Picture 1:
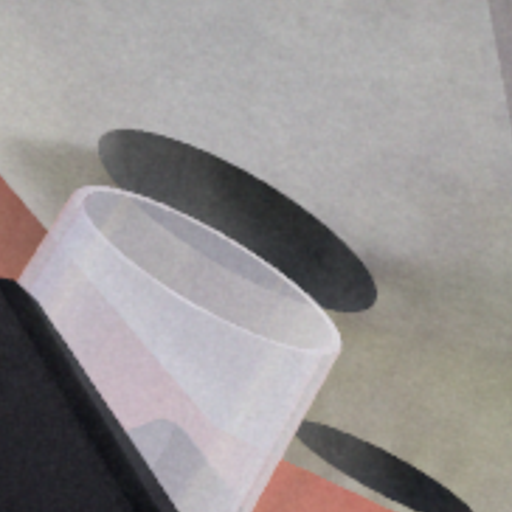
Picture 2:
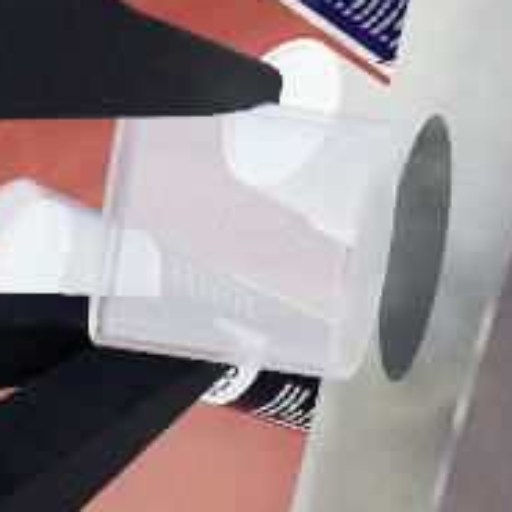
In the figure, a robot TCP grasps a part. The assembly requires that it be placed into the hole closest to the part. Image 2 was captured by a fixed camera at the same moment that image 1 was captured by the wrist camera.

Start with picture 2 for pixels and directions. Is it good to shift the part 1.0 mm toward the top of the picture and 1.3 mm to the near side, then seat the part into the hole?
Yes. It's already straight, so go ahead.
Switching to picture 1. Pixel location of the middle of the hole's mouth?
[236, 225]
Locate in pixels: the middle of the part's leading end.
[207, 273]
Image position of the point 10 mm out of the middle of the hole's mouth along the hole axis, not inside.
[174, 329]
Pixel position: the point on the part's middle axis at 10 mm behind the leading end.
[145, 378]
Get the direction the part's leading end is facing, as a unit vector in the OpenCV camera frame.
[0.47, -0.85, 0.24]
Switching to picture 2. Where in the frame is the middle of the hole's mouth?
[412, 248]
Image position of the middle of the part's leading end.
[364, 251]
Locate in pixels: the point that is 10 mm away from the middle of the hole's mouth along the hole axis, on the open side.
[309, 231]
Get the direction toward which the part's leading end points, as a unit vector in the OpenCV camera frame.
[0.99, 0.15, 0.07]
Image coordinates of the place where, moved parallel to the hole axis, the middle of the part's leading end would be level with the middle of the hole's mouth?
[407, 258]
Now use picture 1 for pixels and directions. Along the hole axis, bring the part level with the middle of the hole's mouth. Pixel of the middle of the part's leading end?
[232, 230]
